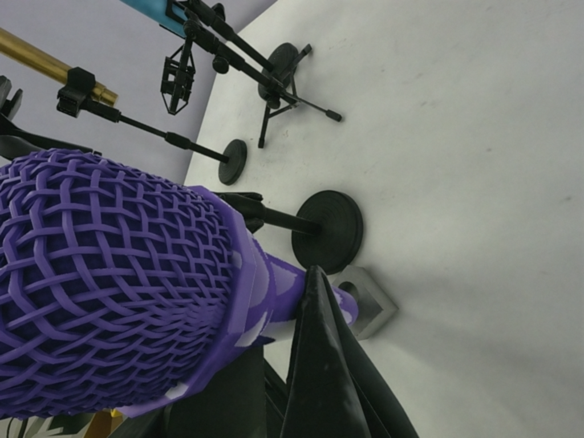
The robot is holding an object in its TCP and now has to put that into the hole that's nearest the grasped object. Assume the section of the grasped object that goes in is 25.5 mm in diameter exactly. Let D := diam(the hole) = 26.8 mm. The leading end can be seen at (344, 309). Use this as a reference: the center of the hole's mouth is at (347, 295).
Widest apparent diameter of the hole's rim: 28 px
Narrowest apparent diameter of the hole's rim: 22 px
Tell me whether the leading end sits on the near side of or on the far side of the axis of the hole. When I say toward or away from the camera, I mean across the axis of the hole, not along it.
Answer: Near side
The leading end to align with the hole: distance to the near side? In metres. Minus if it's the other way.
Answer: -0.0047
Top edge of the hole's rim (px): (345, 281)
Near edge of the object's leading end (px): (358, 310)
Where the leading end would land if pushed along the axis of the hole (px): (352, 309)
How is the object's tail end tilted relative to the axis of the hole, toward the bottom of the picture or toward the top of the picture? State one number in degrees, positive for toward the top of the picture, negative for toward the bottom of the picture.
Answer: 3
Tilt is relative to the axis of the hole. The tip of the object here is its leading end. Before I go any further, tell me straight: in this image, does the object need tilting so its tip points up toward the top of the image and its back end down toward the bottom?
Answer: Yes
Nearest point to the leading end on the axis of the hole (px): (339, 294)
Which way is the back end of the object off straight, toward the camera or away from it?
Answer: Toward the camera, by 23°.
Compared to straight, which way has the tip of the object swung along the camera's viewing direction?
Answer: Away from the camera
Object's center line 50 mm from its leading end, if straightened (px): (308, 311)
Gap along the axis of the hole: 0.0122 m
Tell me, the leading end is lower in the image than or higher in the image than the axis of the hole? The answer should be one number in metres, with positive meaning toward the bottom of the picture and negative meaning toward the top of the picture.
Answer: 0.0136
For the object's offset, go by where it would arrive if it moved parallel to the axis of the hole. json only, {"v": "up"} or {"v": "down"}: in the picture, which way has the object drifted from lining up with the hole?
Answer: {"v": "down"}
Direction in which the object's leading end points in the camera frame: [0.40, 0.35, 0.85]
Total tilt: 23°
